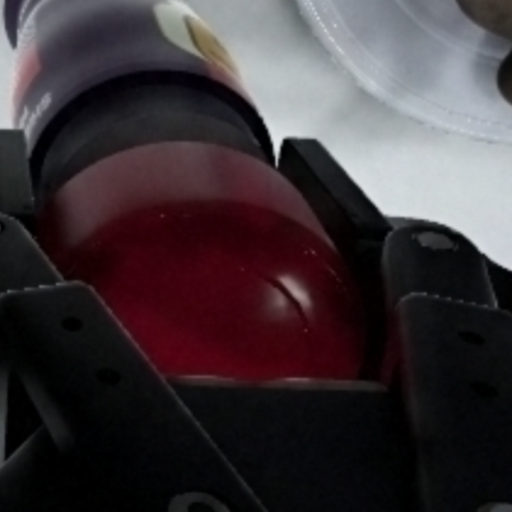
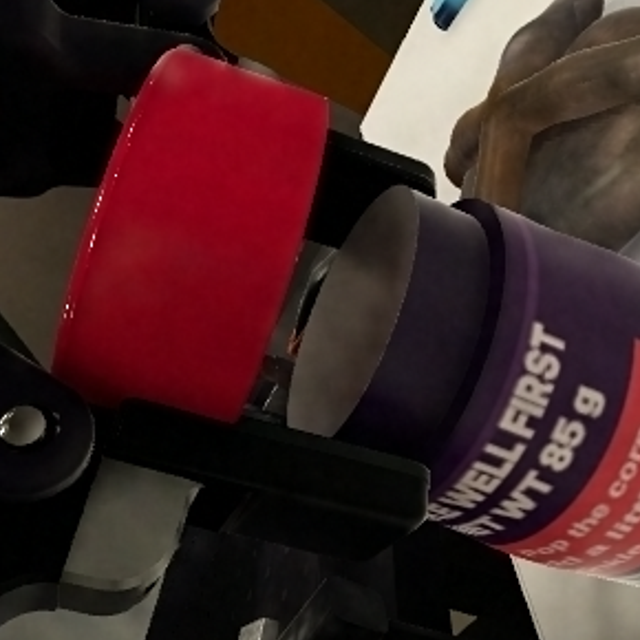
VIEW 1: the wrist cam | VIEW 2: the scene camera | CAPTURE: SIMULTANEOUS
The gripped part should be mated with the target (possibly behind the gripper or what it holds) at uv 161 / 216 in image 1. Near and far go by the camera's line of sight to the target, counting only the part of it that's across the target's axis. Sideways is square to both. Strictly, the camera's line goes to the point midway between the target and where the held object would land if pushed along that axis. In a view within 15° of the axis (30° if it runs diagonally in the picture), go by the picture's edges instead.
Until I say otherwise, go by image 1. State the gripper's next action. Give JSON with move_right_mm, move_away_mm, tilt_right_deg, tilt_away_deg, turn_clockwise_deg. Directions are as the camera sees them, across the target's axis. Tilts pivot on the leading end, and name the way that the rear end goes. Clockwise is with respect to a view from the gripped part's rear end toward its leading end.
{"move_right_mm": 2.1, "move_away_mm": -2.6, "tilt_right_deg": 0, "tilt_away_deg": 5, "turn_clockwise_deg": 0}
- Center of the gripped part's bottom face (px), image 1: (169, 278)
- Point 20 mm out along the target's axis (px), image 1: (185, 286)
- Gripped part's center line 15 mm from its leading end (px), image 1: (187, 332)
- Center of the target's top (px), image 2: (345, 314)
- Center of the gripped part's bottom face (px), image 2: (265, 274)
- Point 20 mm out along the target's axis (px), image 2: (219, 264)
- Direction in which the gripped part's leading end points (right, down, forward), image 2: [0.93, 0.30, 0.21]
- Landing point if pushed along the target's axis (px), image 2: (353, 309)
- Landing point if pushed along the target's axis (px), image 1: (153, 231)

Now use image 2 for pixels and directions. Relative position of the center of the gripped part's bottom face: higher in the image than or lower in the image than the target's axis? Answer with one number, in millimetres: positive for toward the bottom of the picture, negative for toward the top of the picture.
-1

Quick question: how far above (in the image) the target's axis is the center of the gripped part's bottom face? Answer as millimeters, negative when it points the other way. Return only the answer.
1
